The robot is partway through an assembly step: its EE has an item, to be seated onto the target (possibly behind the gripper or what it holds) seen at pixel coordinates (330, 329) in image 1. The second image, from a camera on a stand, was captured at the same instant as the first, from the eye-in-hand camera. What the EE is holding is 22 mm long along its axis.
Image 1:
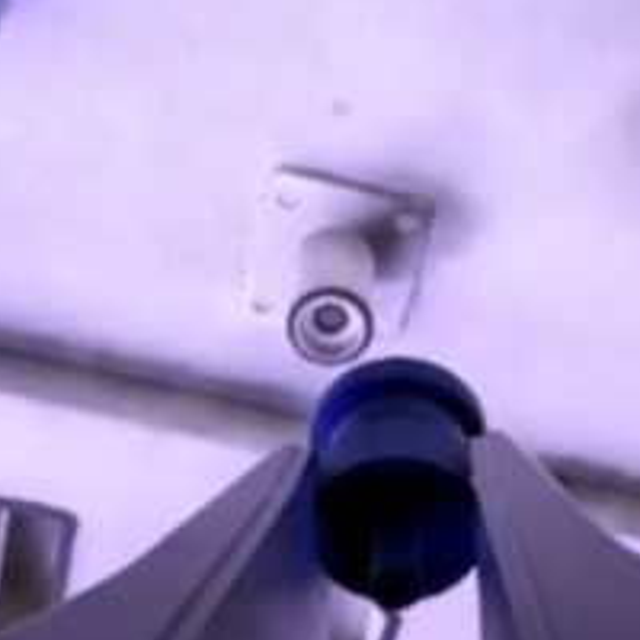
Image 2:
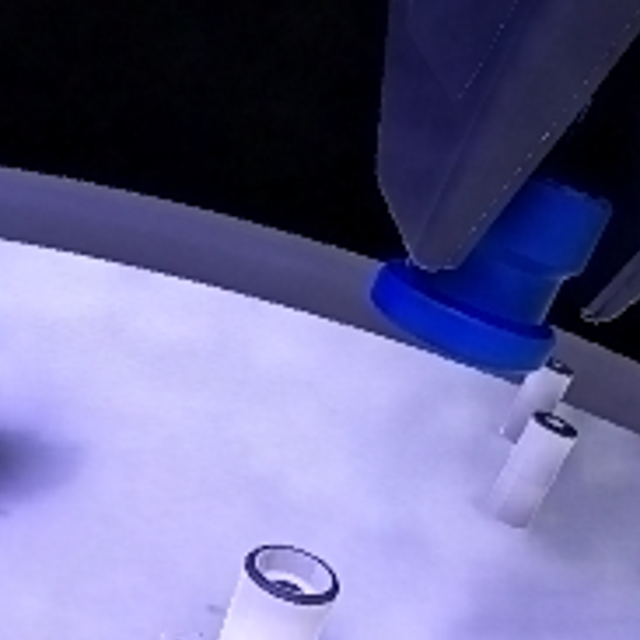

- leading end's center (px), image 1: (398, 431)
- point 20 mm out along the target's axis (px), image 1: (324, 436)
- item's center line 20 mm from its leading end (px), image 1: (400, 579)
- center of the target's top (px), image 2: (294, 570)
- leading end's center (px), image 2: (455, 332)
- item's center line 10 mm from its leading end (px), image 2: (508, 221)
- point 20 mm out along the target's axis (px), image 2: (379, 359)
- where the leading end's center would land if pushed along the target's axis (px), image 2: (352, 562)
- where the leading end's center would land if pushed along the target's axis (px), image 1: (395, 306)

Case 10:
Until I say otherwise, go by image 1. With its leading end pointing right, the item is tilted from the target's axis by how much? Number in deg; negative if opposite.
+0.2

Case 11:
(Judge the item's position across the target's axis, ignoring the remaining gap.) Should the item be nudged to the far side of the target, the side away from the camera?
Yes

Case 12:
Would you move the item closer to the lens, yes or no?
No

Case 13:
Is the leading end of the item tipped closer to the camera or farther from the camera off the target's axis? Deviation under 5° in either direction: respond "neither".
neither

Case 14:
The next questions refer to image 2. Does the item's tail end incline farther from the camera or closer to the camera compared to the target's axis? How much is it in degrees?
closer, 1.1°
